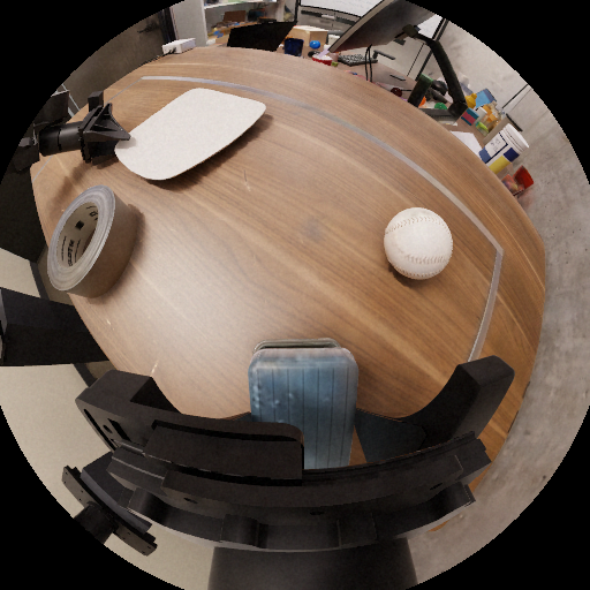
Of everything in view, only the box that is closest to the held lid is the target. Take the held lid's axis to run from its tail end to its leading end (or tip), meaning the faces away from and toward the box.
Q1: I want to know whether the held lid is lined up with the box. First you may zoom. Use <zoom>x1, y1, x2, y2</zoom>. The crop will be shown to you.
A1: <zoom>200, 290, 460, 550</zoom>
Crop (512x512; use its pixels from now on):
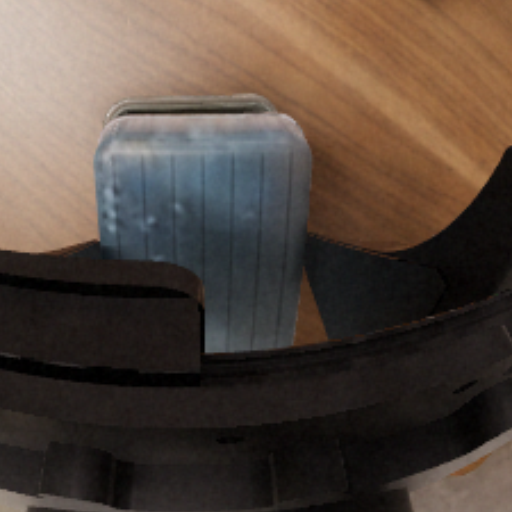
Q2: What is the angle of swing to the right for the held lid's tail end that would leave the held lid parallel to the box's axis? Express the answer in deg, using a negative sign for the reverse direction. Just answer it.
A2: 7.6
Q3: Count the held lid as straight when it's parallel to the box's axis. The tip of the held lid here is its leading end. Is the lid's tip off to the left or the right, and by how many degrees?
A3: The right, 7.6°
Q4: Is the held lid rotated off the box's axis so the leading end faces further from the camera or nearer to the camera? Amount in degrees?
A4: nearer, 8.5 degrees
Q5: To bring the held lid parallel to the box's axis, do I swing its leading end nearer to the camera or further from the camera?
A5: further
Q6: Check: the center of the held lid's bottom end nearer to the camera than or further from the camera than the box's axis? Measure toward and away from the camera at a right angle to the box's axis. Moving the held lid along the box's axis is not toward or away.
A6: further
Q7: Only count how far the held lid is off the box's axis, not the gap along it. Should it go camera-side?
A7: Yes.
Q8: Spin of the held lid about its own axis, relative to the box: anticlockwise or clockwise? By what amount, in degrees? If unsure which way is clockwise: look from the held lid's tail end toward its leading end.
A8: clockwise, 0.1 degrees
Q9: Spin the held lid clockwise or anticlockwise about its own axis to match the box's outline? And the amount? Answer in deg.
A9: anticlockwise, 0.1 degrees
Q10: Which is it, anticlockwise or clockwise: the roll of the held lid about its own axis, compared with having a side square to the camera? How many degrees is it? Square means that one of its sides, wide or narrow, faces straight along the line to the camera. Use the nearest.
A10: clockwise, 2.3 degrees
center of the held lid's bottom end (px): (202,252)
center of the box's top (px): (197,232)
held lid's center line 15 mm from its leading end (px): (203,272)
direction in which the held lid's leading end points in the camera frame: [0.01, 0.01, 1.00]
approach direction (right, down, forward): [-0.08, 0.18, 0.98]
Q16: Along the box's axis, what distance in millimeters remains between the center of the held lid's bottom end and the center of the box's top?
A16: Can't tell exactly from this far: about 0 to 18 mm. A closer look would help.
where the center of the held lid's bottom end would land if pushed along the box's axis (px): (198,240)
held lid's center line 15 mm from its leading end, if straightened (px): (206,266)
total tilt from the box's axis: 11.4 degrees
